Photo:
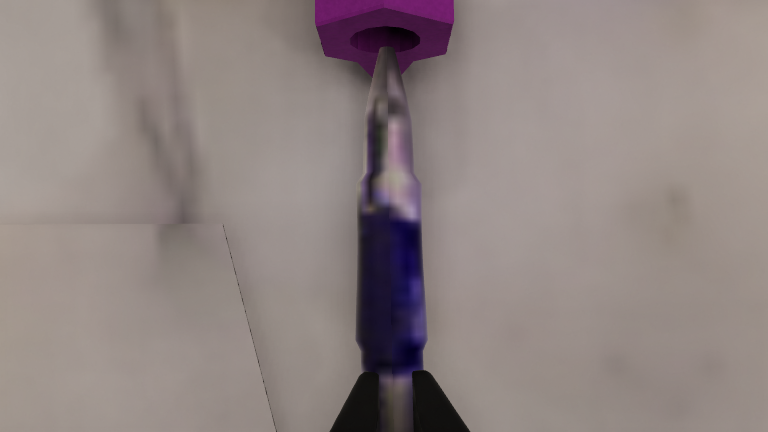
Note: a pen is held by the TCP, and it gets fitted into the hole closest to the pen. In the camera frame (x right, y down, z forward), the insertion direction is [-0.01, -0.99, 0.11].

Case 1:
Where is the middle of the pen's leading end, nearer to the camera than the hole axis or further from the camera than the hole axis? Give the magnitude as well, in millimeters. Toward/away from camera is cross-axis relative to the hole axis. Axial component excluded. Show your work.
Leading end at (386, 48), hole at (385, 41)
Gap along the axis ≈ 0.7 mm
Pushed straight in, it lands at (386, 45)
Its miss has a component of 3.7 px further from the camera
Scale that way ≈ 2.1 px/mm
Offset = 3.7 / 2.1 = 1.8 mm
Answer: further, 1.8 mm
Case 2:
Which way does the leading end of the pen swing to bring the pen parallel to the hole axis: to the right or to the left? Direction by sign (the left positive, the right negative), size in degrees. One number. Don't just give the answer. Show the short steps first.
Leading end at (386, 48)
50 mm back along its center line: (392, 313)
If it were straight, that would be at (390, 313)
The difference has a component of 2.4 px to the right
At about 5.47 px/mm, that's 2.4 / 5.47 = 0.4 mm
Its back end leans asin(0.4 / 50) = 0° that way
Answer: 0
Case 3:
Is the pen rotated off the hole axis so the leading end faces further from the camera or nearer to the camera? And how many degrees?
nearer, 1°
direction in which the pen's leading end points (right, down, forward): [-0.02, -1.00, 0.08]
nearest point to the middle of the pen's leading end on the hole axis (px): (385, 45)
